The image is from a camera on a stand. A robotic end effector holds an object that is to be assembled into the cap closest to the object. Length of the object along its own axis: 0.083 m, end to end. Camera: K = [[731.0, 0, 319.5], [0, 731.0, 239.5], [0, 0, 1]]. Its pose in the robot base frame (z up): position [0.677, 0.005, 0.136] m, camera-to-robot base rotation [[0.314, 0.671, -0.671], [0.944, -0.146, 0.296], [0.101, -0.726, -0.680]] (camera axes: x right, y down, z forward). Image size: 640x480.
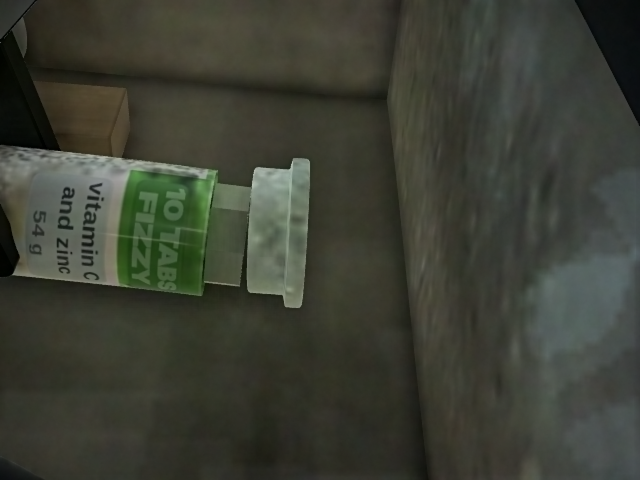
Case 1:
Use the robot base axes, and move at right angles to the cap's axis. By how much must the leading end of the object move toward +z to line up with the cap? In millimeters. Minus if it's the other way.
2.3
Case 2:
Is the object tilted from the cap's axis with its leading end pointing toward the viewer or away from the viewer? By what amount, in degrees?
away, 3 deg
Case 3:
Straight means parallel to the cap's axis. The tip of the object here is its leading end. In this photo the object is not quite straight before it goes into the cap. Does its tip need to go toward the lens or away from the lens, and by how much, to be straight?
Toward the lens, 3°
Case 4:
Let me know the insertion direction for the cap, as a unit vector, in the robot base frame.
[0.32, 0.95, 0.04]
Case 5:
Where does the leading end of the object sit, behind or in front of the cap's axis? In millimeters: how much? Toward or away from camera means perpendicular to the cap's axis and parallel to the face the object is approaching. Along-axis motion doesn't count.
Unclear from this view: probably between 3.0 mm in front and 15.0 mm behind. A closer look or another angle would help.
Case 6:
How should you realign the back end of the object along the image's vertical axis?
Tilt it down
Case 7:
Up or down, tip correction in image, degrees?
Up 4°
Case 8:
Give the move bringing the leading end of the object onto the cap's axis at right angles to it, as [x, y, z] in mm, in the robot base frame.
[-0.3, 0.0, 2.3]
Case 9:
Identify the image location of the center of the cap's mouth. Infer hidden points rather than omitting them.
(252, 230)
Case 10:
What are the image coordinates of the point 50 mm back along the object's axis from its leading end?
(23, 211)
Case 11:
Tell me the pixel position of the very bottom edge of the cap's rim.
(249, 289)
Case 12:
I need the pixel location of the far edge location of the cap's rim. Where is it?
(255, 230)
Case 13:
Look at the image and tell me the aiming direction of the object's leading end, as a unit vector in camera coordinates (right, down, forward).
[0.99, 0.12, 0.10]
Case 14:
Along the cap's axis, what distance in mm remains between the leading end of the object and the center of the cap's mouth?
1.5 mm
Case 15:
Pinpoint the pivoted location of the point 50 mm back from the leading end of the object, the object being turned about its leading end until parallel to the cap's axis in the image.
(26, 226)
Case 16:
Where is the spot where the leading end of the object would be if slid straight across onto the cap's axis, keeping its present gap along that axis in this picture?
(245, 229)
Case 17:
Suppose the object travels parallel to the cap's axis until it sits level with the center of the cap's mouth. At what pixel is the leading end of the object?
(252, 238)
